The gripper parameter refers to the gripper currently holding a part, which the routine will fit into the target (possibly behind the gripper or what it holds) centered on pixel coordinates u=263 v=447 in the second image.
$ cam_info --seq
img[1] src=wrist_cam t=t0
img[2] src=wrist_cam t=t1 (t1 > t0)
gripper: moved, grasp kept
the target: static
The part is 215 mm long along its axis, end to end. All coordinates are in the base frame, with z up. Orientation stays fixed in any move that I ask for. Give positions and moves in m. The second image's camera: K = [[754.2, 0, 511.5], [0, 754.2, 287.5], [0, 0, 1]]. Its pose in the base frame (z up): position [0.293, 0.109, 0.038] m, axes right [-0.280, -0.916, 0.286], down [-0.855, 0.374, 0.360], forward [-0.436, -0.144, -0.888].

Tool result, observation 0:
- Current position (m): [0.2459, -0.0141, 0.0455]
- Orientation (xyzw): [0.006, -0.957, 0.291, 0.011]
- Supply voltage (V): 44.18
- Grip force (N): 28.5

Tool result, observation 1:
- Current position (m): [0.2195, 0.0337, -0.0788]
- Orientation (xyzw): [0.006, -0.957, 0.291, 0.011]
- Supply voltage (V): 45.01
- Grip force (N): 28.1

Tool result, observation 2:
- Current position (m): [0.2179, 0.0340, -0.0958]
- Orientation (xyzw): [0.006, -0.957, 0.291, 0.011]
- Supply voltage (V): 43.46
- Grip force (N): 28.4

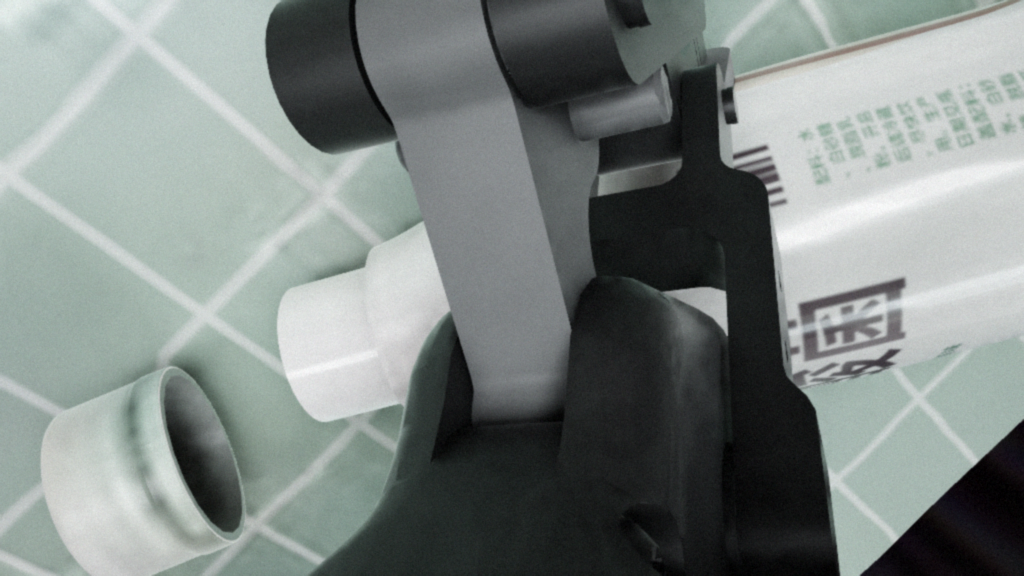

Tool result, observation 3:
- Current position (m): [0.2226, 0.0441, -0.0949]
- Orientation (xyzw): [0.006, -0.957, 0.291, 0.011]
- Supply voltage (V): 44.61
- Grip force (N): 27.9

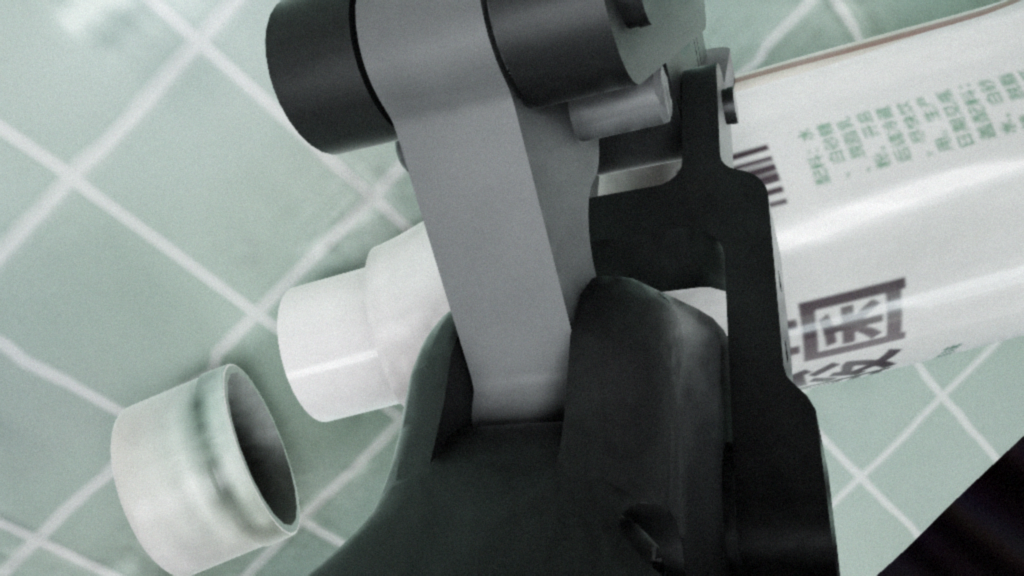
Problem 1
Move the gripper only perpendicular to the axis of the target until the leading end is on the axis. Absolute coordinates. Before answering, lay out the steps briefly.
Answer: Now at [0.2226, 0.0441, -0.0949]
Move by [-0.0106, 0.0001, 0.0111]
x: 0.2226 - 0.0106 = 0.2120
y: 0.0441 + 0.0001 = 0.0442
z: -0.0949 + 0.0111 = -0.0838
Answer: [0.2120, 0.0442, -0.0838]

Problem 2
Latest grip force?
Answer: 27.9 N
